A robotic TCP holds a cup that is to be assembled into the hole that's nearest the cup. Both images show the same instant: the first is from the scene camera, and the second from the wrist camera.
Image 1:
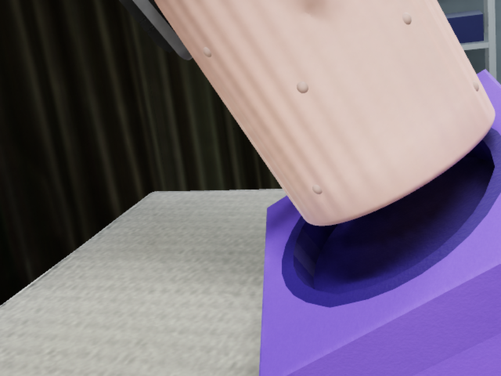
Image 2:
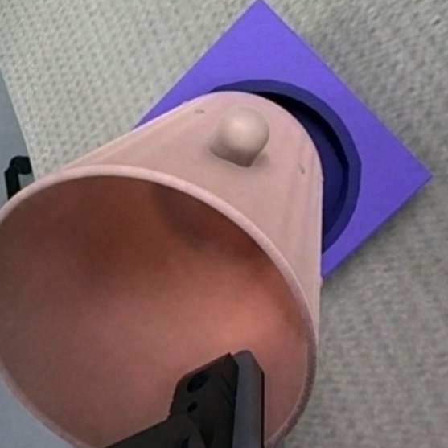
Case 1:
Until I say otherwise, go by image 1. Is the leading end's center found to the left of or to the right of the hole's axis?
Right
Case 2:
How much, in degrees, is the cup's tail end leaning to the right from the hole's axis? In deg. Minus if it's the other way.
5
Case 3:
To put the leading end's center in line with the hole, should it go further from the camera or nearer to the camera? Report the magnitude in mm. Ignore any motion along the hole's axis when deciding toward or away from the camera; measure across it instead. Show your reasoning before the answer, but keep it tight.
Image 1: leading end at (396, 166), hole at (384, 206)
Image 2: leading end at (234, 176), hole at (260, 179)
Let g be the gap along the axis, d the offset away from image 1's camera, and s the offset to the right in image 1
s ≈ 11.3 mm
In image 1 it looks 8.9 mm out along the axis: 0.87 g + 0.49 d - 0.01 s = 8.9
In image 2 it looks -10.9 mm across the axis (right is positive): -0.65 d - 0.76 s = -10.9
Solving: g = 8.4 mm, d = 3.6 mm
=> Nearer, 3.6 mm
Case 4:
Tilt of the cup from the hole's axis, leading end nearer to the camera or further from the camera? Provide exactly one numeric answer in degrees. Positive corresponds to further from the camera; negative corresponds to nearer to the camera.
-12
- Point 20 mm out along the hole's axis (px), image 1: (354, 165)
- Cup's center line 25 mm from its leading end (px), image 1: (359, 107)
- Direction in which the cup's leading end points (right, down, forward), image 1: [0.54, 0.82, 0.16]
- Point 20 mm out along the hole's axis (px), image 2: (261, 192)
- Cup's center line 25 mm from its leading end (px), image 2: (219, 200)
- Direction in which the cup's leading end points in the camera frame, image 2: [0.18, -0.27, 0.95]
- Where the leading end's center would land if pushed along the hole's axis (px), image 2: (235, 171)
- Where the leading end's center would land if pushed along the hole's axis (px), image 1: (408, 183)
